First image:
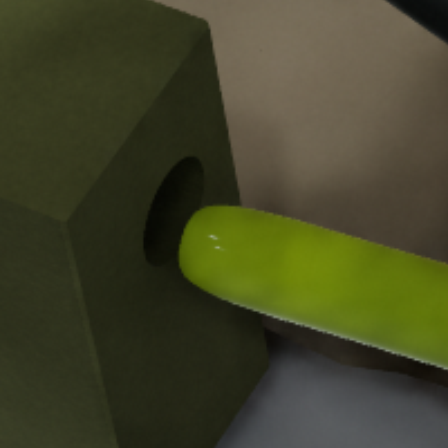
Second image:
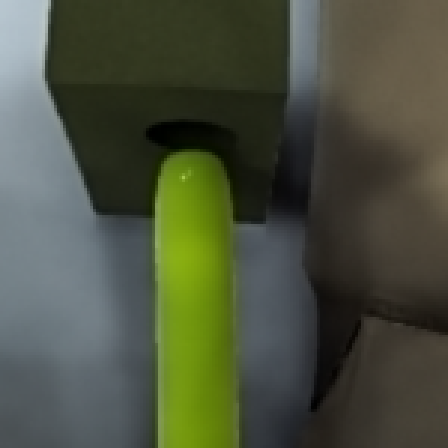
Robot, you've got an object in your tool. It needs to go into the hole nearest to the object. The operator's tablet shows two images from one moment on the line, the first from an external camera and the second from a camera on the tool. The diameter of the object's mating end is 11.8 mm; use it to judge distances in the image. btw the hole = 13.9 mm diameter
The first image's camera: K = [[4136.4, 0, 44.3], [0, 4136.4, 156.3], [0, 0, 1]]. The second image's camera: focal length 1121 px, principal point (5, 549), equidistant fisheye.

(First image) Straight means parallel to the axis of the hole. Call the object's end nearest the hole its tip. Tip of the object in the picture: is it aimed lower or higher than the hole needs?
lower
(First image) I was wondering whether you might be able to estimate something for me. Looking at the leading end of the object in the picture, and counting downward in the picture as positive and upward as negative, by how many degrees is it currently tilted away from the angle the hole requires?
+5°
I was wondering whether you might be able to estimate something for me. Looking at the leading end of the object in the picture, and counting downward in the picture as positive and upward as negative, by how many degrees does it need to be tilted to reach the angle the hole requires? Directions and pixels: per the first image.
-5°
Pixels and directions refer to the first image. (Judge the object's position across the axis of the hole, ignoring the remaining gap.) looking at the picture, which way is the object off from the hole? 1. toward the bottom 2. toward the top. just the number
1
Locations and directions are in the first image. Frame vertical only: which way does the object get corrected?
Toward the top
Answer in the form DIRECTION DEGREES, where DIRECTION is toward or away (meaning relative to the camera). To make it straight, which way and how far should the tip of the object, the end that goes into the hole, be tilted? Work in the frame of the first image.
away 2
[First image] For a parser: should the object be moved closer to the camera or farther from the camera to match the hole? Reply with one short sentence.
It should be moved closer to the camera.
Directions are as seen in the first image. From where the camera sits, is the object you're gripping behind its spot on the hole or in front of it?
Behind
